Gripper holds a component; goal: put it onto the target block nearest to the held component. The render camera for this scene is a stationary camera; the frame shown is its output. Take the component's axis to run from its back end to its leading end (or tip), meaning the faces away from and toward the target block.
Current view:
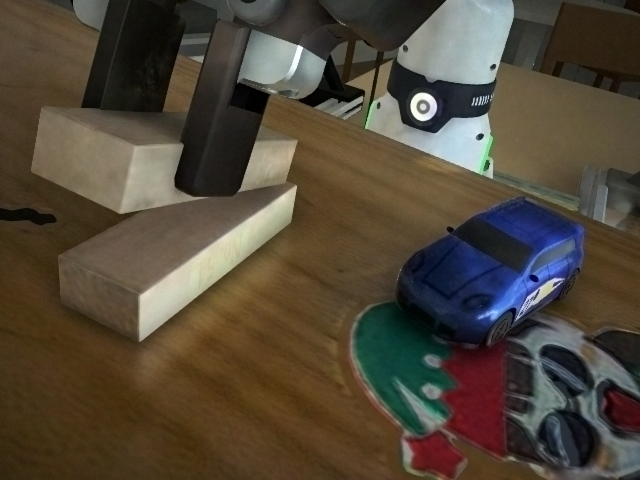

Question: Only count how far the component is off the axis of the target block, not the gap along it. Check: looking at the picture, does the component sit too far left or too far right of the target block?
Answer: Too far left
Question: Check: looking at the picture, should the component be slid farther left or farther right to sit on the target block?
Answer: Farther right
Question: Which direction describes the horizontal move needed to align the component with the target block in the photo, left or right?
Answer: Right
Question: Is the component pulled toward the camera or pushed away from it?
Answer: pulled
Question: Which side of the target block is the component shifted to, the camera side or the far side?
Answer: The camera side, 5 mm.
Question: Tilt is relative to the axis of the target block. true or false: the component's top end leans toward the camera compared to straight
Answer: false
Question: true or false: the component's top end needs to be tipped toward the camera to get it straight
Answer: true
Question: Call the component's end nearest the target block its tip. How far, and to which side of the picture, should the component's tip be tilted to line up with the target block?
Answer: 10° to the right
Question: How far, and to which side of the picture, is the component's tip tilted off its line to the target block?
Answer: 10° to the left
